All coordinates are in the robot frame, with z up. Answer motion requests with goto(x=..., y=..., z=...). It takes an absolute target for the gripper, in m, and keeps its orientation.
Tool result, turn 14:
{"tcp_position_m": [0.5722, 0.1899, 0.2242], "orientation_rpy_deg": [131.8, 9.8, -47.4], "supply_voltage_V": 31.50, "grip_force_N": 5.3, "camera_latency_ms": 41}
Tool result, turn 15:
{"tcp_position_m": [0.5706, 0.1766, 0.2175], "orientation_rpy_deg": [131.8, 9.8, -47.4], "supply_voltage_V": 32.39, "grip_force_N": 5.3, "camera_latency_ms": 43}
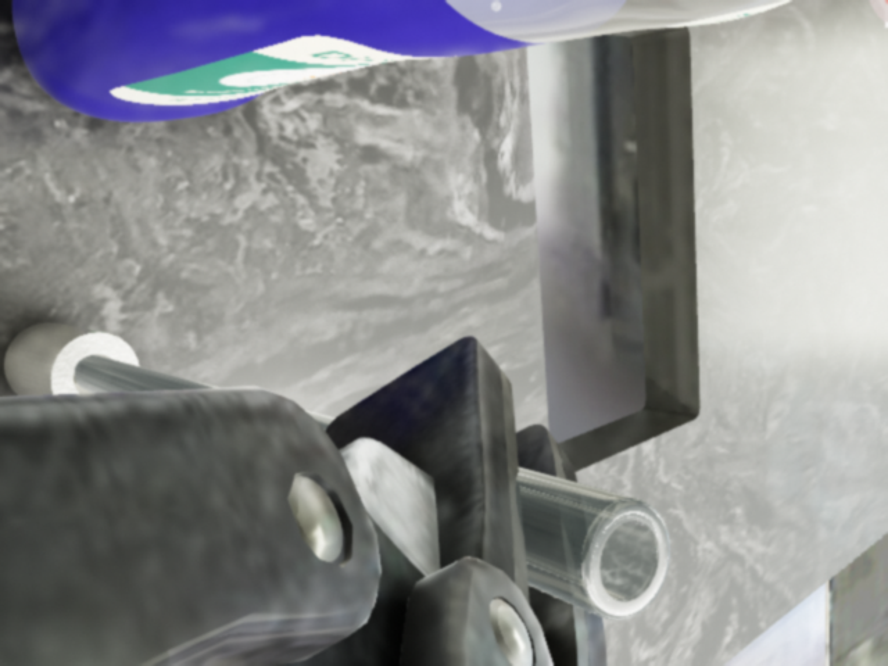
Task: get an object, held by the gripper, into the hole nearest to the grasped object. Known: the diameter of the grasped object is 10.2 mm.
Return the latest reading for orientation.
[131.8, 9.8, -47.4]
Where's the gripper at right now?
[0.5706, 0.1766, 0.2175]
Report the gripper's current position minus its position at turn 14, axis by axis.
[-0.0016, -0.0133, -0.0067]
